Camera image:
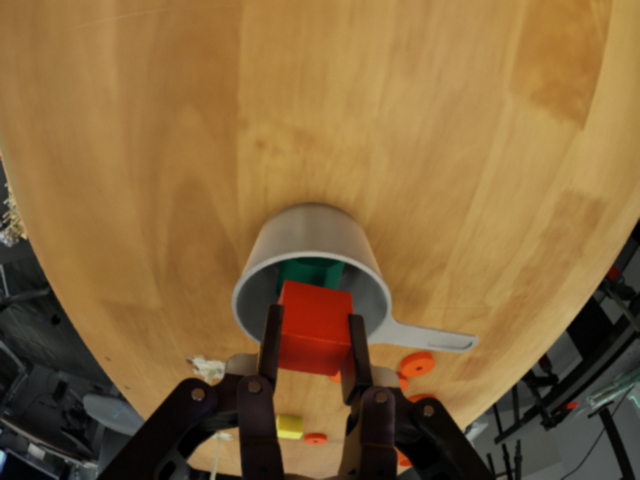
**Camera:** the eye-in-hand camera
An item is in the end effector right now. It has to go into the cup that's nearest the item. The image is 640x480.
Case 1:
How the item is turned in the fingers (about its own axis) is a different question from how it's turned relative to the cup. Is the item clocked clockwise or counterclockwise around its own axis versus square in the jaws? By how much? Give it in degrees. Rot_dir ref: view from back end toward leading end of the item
clockwise, 5°
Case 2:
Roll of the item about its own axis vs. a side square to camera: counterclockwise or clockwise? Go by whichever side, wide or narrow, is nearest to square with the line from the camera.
clockwise
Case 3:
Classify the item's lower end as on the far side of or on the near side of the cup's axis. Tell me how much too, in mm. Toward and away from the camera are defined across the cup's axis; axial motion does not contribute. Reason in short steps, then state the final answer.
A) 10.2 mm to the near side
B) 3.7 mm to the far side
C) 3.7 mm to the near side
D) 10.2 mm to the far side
Leading end at (311, 304), cup at (311, 315)
Gap along the axis ≈ 1.1 mm
Pushed straight in, it lands at (311, 302)
Its miss has a component of 12.7 px to the near side
Scale that way ≈ 1.25 px/mm
Offset = 12.7 / 1.25 = 10.2 mm
Answer: A
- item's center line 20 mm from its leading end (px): (310, 335)
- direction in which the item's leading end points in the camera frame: [-0.01, -0.57, 0.82]
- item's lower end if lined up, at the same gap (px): (311, 317)
